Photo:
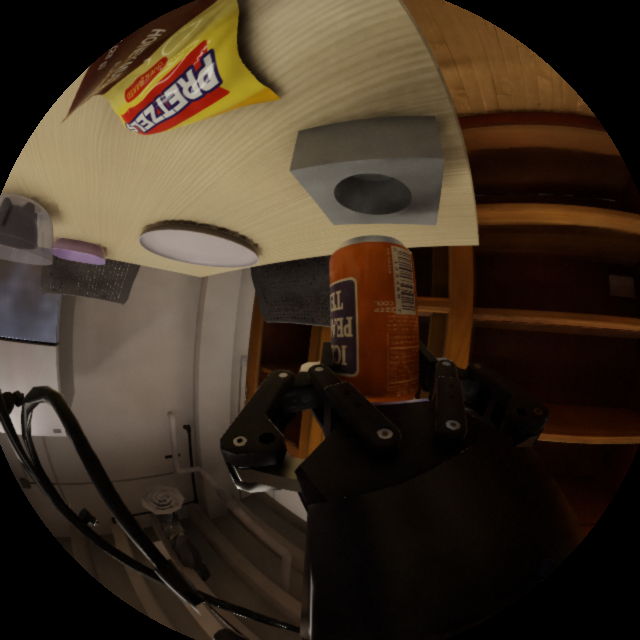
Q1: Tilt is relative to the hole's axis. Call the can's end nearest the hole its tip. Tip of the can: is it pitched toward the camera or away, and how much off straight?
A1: Away, 2°
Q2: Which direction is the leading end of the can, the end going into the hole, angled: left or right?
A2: left
